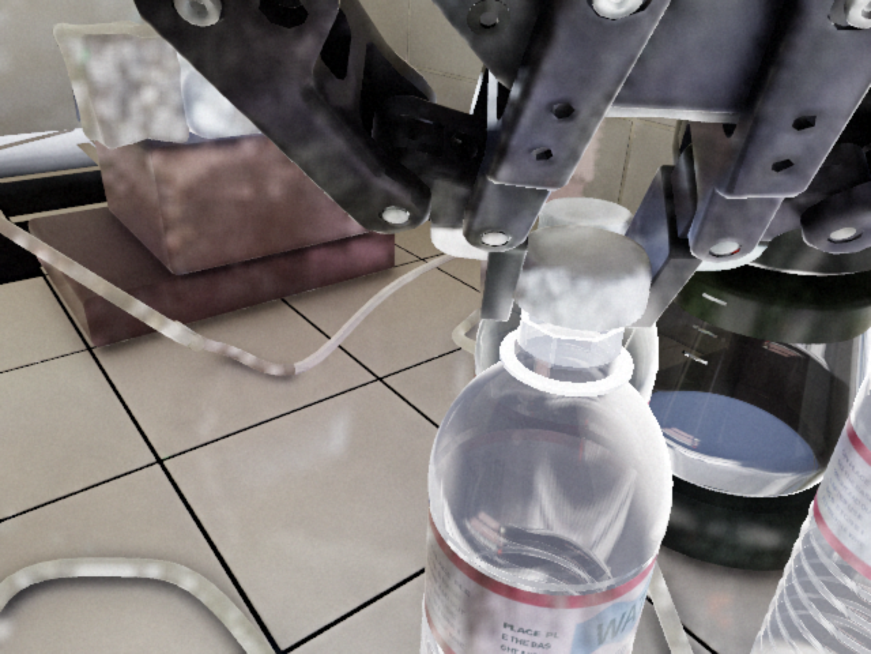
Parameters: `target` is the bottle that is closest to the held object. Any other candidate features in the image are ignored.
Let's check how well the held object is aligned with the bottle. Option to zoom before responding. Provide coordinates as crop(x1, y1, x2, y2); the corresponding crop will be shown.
crop(480, 220, 690, 430)
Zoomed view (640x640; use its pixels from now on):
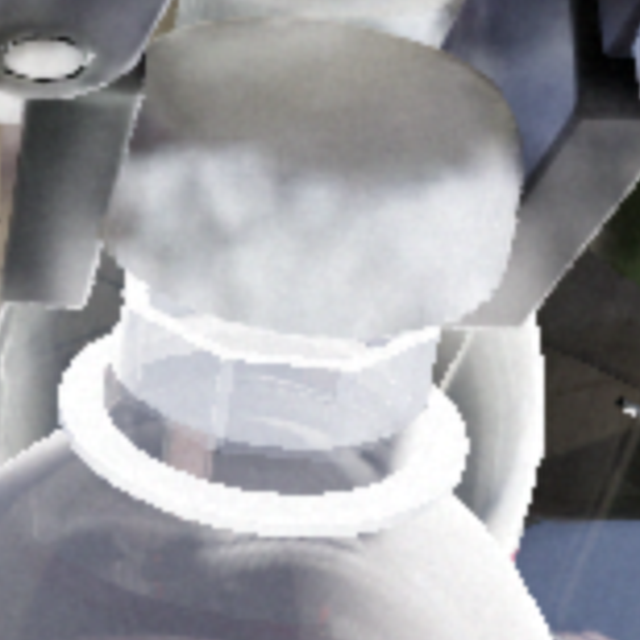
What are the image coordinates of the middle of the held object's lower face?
(294, 232)
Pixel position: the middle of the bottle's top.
(279, 291)
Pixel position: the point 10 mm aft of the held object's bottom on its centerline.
(316, 110)
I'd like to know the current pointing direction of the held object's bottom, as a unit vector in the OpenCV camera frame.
[-0.04, 0.84, 0.54]
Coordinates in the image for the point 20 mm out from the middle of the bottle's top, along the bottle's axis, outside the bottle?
(317, 47)
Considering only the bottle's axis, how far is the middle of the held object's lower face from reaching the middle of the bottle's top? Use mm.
7 mm
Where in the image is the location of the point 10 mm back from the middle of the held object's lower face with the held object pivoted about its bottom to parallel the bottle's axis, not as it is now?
(314, 107)
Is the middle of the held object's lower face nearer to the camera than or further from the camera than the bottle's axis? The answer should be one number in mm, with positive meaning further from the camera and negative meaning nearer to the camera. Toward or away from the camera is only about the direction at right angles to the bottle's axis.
-4
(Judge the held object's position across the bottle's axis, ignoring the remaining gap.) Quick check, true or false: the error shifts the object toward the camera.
True
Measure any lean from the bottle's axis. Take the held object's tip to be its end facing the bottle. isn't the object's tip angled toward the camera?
no
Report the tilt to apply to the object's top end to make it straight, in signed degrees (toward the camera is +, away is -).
-3°
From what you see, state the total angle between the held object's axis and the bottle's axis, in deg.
3 degrees
